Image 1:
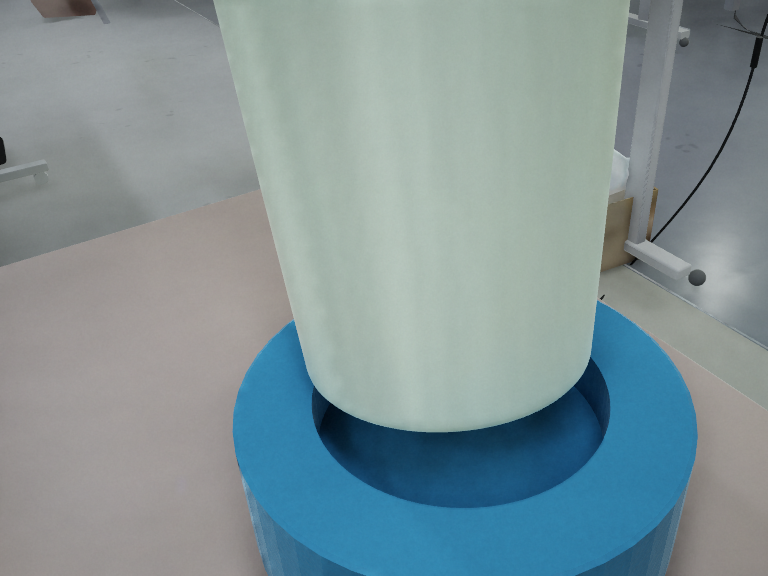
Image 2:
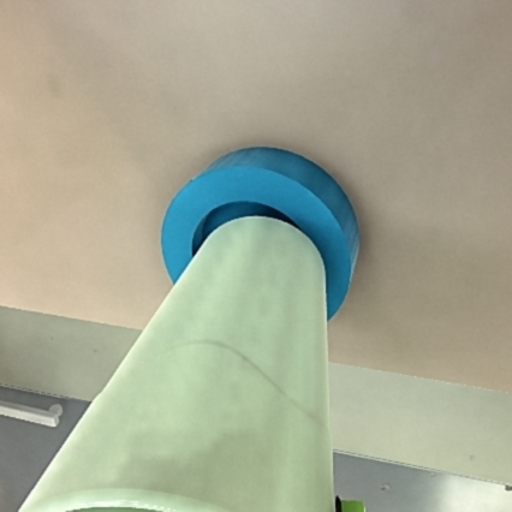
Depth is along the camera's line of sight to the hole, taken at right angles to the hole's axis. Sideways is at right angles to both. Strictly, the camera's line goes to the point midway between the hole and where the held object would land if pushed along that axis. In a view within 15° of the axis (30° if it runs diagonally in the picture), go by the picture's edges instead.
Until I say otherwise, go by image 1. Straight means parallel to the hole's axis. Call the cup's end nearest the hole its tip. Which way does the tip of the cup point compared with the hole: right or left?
Right

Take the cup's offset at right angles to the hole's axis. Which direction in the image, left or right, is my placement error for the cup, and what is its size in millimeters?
Left, 2 mm

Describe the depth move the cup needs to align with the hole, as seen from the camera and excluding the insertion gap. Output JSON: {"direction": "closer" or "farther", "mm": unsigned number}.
{"direction": "closer", "mm": 7}

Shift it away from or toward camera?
Toward

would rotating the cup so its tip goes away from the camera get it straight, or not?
yes

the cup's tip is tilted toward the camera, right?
yes

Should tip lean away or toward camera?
away
